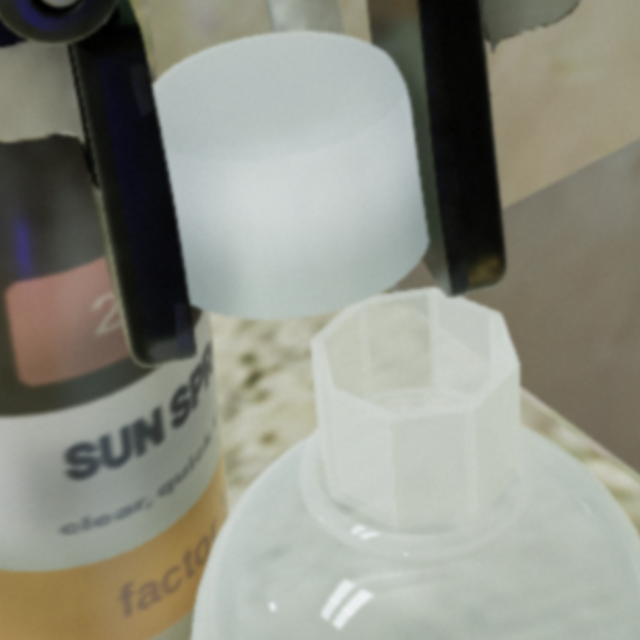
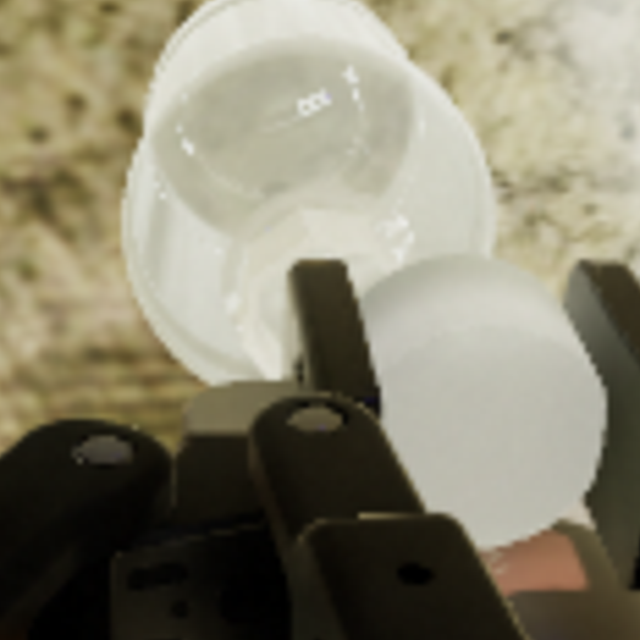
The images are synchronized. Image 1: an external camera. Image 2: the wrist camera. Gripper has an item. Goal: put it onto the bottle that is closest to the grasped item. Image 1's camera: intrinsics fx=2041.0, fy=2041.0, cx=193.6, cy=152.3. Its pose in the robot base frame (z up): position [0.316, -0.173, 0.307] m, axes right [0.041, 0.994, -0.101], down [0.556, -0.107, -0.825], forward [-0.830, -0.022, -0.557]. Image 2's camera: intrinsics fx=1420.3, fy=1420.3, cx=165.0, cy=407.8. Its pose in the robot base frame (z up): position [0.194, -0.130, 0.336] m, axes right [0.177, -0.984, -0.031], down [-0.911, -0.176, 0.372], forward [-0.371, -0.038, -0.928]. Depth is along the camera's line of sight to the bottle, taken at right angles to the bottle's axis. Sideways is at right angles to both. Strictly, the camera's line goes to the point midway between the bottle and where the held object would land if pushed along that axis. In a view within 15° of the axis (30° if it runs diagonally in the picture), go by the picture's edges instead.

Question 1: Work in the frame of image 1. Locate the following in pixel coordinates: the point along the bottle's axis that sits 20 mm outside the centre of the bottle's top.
(404, 207)

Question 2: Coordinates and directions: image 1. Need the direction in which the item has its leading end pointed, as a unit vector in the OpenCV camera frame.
[0.15, 0.88, 0.46]

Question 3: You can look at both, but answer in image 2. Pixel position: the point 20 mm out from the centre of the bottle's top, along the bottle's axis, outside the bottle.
(342, 376)

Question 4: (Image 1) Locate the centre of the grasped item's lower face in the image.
(293, 245)

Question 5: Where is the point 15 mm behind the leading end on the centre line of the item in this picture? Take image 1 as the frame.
(274, 120)

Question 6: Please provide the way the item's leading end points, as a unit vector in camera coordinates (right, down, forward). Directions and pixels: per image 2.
[0.00, -0.48, 0.88]

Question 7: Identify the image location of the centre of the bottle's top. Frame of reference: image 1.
(412, 351)

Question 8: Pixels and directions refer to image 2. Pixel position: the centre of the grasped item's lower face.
(449, 366)

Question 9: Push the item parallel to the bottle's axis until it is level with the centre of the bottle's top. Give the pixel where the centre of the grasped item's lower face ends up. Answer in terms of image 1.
(306, 381)

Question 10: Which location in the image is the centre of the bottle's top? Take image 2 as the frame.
(329, 323)

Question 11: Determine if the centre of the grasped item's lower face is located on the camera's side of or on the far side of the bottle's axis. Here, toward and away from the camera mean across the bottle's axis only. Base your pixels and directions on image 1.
Camera's side

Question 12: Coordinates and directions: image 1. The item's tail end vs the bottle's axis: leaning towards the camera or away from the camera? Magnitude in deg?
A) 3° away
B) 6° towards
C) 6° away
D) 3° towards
C

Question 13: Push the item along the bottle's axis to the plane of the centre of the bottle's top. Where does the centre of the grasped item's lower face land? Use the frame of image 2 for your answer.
(427, 316)

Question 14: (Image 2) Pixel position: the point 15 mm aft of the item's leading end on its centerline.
(473, 429)

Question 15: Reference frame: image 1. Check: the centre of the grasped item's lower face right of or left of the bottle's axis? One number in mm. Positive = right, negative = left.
-12.0

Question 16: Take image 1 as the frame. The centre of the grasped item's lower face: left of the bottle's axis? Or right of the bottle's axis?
Left
